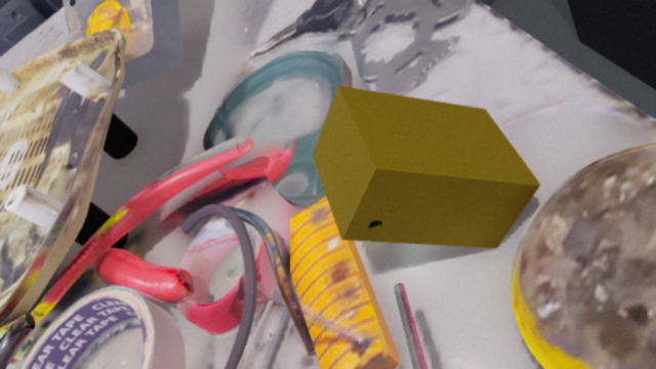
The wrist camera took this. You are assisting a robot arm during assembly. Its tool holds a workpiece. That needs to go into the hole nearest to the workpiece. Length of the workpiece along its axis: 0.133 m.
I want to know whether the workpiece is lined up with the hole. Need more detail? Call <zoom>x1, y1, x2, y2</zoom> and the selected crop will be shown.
<zoom>320, 169, 520, 369</zoom>
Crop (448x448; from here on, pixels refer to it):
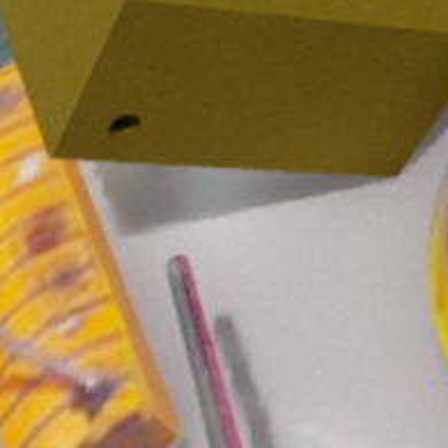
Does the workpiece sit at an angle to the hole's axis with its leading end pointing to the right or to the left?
right
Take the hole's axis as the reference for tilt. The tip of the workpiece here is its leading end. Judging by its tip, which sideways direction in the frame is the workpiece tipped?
Right
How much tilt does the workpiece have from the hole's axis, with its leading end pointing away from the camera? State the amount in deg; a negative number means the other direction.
16
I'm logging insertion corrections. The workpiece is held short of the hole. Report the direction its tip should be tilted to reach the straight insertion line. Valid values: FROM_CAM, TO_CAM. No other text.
TO_CAM
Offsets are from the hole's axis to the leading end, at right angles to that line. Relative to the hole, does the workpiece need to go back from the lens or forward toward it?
Forward toward the lens, 8.0 mm.
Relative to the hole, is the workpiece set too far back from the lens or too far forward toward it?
Too far back from the lens, 8.0 mm.
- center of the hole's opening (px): [124, 126]
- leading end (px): [176, 264]
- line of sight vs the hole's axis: 49°
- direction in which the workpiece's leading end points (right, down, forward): [-0.09, -0.47, 0.88]
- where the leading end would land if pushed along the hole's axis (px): [132, 157]
